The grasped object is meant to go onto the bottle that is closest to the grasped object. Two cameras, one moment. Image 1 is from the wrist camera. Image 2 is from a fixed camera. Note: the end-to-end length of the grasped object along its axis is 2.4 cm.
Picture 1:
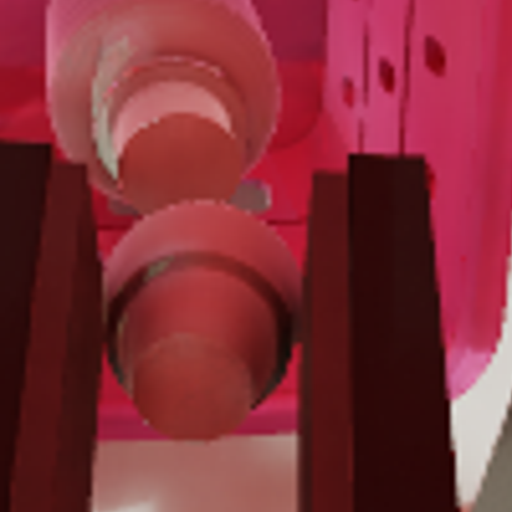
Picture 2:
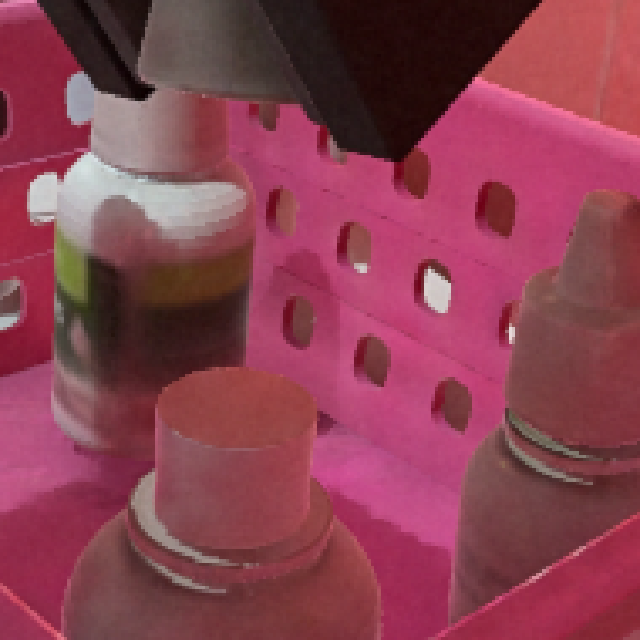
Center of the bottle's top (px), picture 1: (179, 170)
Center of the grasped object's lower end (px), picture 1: (203, 296)
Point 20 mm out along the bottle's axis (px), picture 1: (196, 251)
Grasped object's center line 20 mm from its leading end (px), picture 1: (195, 372)
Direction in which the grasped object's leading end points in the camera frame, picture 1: [-0.03, -0.07, 1.00]
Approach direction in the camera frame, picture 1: [-0.16, -0.25, 0.95]
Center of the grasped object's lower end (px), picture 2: (255, 91)
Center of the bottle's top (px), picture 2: (237, 405)
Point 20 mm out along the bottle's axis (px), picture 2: (250, 200)
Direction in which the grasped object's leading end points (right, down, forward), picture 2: [-0.12, 0.99, 0.11]
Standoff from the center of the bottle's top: 0.0297 m
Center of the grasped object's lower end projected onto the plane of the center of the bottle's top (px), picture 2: (236, 403)
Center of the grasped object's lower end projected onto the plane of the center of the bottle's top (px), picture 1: (176, 169)
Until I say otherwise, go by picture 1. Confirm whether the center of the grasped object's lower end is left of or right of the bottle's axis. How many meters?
Left, 0.0003 m
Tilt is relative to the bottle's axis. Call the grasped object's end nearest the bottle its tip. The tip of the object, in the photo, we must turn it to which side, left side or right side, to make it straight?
left
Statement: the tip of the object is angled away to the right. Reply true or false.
true
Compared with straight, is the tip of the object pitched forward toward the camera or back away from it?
The tip is pitched back away from the camera.
